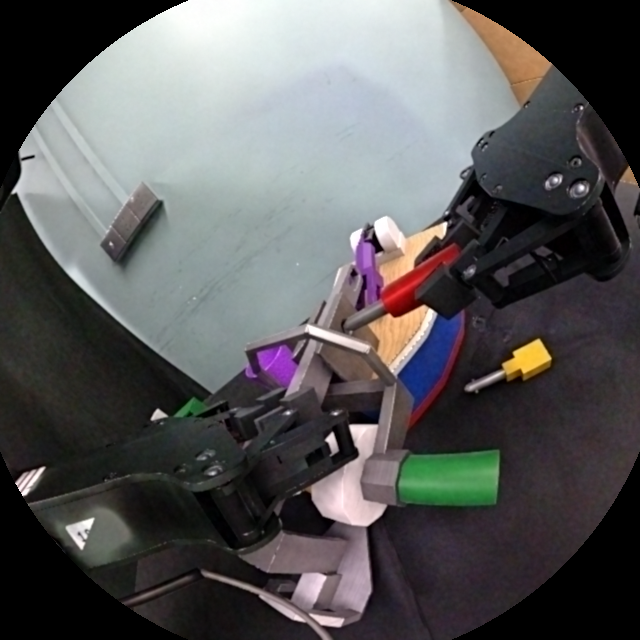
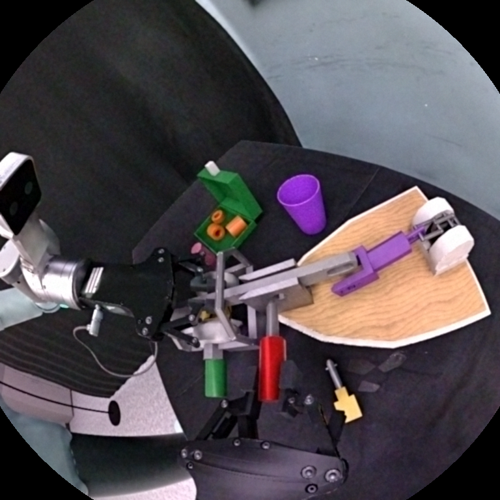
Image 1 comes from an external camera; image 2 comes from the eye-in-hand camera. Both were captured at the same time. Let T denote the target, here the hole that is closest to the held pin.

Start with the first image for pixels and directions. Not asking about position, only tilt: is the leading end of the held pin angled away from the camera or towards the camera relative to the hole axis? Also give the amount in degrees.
Away, 7 degrees

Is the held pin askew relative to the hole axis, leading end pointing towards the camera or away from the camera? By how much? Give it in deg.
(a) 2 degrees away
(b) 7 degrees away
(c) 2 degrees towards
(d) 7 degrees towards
b

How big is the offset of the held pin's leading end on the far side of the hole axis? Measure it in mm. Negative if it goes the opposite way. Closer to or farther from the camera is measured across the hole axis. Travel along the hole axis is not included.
-6.7

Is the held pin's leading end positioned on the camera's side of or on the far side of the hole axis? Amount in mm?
Camera's side, 6.7 mm

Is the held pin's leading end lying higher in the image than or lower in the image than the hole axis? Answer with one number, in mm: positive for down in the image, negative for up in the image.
0.0

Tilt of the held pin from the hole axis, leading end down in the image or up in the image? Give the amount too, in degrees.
Down, 10 degrees
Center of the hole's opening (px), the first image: (346, 327)
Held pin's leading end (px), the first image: (346, 327)
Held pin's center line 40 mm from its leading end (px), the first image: (401, 297)
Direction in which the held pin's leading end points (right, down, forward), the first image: [-0.60, 0.39, 0.70]
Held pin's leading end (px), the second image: (272, 301)
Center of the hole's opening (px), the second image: (279, 296)
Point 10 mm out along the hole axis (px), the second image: (281, 308)
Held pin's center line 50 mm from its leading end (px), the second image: (272, 363)
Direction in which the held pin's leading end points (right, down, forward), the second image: [0.05, -0.67, 0.74]
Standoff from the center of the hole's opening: 4.1 mm
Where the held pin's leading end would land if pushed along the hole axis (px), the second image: (271, 296)
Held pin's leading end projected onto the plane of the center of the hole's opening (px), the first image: (340, 329)

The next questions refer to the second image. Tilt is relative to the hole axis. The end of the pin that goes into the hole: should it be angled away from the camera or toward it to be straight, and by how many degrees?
Toward the camera, 12°

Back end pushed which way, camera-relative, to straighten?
Away from the camera.
